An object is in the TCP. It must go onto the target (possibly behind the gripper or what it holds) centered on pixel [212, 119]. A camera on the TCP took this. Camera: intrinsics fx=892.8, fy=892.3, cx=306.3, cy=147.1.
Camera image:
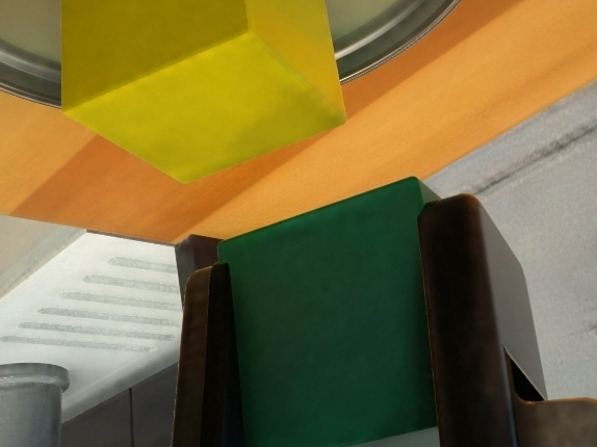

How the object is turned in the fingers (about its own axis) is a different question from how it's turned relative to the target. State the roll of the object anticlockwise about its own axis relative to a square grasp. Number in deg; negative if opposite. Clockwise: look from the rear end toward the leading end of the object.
1

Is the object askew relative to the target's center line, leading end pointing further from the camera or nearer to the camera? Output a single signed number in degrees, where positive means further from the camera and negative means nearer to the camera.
-1

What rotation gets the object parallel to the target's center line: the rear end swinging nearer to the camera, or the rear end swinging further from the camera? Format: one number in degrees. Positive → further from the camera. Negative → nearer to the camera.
-1

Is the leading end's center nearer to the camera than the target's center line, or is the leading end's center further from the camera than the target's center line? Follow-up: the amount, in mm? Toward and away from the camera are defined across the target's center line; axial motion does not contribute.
Further, 10 mm

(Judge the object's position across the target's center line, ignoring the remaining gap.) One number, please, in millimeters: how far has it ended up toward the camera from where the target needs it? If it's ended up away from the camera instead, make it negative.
-10 mm

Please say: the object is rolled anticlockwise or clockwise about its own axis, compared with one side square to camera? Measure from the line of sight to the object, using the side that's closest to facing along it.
Anticlockwise

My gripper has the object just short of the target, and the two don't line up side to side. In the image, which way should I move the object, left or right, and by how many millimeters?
Left, 18 mm

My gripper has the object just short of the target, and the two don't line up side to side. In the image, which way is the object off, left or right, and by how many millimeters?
Right, 18 mm

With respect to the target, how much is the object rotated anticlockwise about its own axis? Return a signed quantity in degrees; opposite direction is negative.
1

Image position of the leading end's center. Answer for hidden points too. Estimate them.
[358, 237]

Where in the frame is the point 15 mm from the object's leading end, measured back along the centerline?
[377, 343]

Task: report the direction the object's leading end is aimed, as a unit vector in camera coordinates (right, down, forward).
[-0.14, -0.88, 0.45]

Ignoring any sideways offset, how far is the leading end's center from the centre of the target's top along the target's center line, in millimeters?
17 mm

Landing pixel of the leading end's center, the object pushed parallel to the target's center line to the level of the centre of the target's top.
[339, 134]

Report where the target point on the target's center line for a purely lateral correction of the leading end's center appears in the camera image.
[224, 230]
